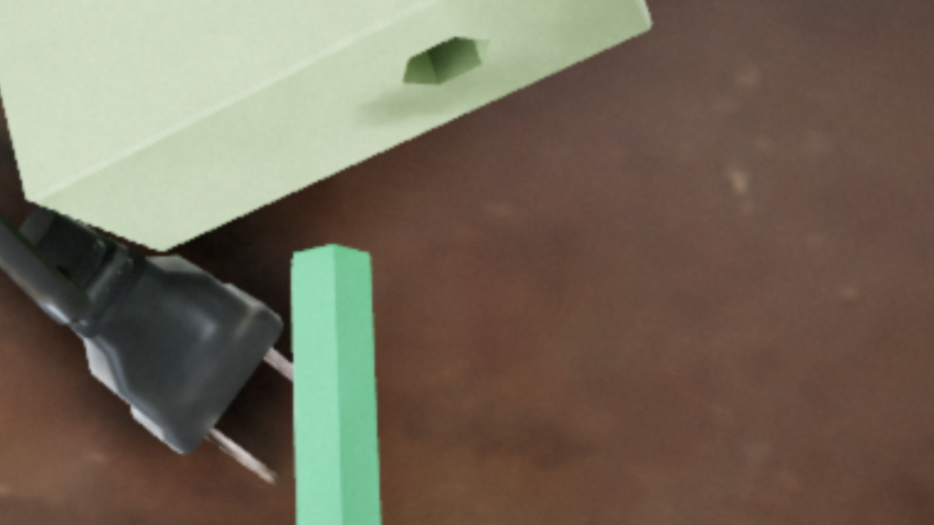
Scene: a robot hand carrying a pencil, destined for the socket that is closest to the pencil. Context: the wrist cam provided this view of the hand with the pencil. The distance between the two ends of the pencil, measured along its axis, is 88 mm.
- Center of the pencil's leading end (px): (330, 261)
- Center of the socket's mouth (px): (445, 61)
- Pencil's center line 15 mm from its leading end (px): (334, 417)
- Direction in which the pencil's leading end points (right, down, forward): [-0.01, -0.96, 0.30]
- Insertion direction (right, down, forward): [-0.25, -0.94, 0.21]
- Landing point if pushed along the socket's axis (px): (291, 127)
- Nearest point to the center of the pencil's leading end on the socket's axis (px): (490, 199)
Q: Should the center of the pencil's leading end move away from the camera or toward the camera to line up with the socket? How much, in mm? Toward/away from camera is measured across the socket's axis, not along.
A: 2.4 mm toward
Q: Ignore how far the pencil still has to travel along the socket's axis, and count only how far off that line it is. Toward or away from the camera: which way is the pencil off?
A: Away from the camera
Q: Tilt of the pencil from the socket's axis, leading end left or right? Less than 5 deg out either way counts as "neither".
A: Right
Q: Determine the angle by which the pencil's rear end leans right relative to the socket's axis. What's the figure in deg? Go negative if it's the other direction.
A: -13
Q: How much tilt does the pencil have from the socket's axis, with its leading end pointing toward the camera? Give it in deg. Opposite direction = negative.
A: -8
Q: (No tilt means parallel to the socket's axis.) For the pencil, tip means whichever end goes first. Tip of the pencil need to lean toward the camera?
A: Yes
